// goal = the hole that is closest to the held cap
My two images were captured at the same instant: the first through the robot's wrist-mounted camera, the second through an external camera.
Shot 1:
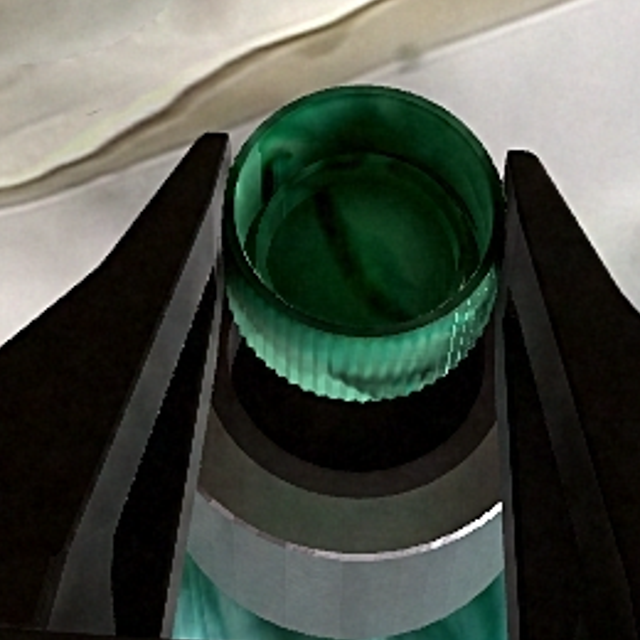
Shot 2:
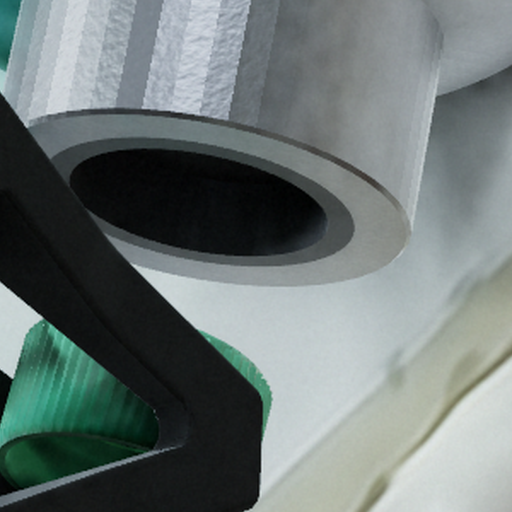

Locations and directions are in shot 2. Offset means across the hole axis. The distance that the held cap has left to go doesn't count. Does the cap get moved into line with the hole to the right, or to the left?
right

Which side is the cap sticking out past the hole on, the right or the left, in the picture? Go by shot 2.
left

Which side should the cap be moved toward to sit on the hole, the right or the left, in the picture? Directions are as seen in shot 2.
right

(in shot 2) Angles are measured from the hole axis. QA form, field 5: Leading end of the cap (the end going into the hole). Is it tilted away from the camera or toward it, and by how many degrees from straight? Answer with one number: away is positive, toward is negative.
3.4°

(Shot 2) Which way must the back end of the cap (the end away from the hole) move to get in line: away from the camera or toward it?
Away from the camera

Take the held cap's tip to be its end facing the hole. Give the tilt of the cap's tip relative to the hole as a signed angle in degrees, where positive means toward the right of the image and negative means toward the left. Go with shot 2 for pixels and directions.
+3.7°

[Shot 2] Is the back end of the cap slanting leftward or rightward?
It slants leftward.

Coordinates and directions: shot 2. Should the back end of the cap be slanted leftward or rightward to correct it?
It should be slanted rightward.

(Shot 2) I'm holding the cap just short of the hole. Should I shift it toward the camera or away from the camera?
I should shift it away from the camera.

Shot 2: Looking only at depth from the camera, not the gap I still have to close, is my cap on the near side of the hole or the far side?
It's on the near side.
